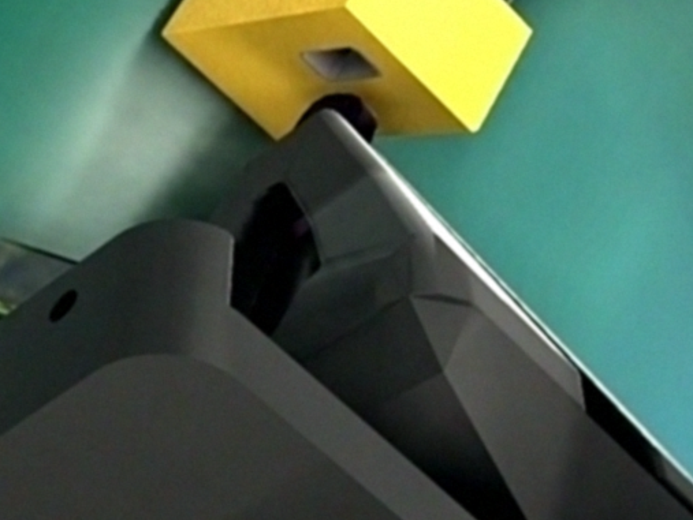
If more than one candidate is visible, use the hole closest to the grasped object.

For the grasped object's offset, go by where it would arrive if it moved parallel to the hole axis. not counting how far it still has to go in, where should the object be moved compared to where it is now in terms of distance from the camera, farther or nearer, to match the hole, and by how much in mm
nearer, 5 mm
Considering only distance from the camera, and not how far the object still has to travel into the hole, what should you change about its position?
Move it closer to the camera
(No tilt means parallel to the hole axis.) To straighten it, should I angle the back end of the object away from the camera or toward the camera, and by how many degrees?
Toward the camera, 2 degrees
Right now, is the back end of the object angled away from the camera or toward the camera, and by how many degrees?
Away from the camera, 2 degrees
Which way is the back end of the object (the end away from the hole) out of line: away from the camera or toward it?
Away from the camera
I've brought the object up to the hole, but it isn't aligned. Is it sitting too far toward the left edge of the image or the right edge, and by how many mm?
The right edge, 4 mm
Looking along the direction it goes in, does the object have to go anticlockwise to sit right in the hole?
Yes
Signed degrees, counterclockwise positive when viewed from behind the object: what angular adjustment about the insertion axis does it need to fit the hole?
+7
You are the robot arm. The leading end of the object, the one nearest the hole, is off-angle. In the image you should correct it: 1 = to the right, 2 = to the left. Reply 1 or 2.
2
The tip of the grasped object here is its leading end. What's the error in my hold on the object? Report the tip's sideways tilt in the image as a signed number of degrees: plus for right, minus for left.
3°
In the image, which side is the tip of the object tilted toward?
Right
